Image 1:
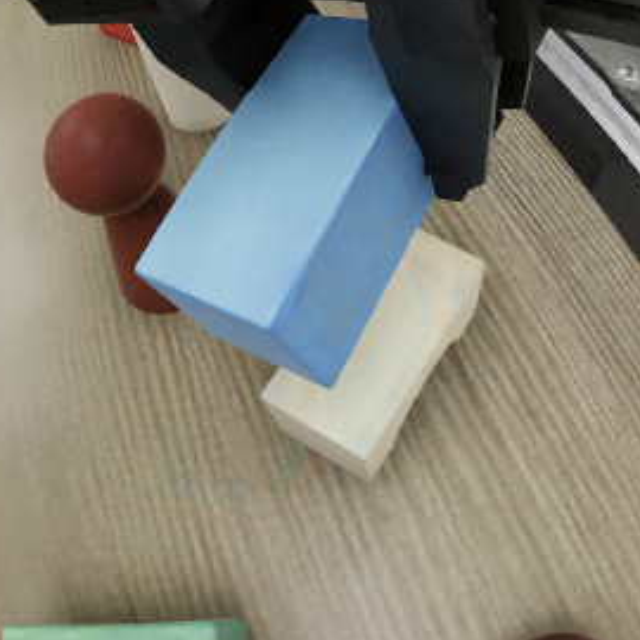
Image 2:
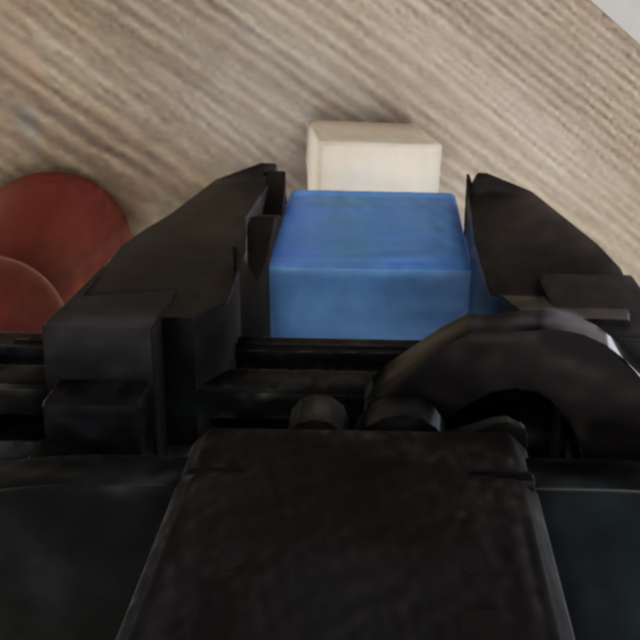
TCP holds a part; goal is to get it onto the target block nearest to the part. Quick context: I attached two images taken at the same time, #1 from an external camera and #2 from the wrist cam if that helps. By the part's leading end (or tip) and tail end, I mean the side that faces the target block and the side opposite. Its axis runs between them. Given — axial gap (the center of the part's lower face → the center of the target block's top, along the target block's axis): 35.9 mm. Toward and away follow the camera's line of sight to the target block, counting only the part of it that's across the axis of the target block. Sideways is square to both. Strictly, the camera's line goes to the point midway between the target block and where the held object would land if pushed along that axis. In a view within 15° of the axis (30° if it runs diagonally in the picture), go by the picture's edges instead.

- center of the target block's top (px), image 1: (378, 325)
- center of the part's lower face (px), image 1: (342, 230)
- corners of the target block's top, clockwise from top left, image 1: (388, 211), (489, 260), (365, 461), (257, 395)
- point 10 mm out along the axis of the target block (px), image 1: (377, 306)
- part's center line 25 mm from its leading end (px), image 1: (293, 151)
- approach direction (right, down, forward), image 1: [0.07, 0.39, 0.92]
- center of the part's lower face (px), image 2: (370, 336)
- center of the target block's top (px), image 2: (373, 266)
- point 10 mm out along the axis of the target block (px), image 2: (381, 282)
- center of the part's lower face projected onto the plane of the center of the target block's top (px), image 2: (344, 266)
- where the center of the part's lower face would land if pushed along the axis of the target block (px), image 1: (353, 311)
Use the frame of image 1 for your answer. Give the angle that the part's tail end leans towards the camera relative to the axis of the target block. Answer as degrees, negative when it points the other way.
0
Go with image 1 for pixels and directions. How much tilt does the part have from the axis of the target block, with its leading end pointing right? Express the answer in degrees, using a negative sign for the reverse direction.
+14
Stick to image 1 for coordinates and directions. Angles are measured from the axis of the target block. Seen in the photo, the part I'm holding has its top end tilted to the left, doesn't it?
Yes
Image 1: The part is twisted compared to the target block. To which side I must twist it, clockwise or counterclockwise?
Clockwise
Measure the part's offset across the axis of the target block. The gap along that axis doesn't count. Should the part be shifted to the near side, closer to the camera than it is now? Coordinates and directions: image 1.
Yes
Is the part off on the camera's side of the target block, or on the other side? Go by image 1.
the other side
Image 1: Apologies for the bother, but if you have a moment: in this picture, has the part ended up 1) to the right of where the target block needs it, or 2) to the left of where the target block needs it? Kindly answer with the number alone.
2
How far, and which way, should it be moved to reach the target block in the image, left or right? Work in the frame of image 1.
6 mm right
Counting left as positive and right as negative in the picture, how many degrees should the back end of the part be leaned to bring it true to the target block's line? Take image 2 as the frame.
-13°
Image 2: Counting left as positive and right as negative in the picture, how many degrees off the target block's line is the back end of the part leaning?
13°
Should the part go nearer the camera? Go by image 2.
No
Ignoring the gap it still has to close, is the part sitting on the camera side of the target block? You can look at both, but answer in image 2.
Yes
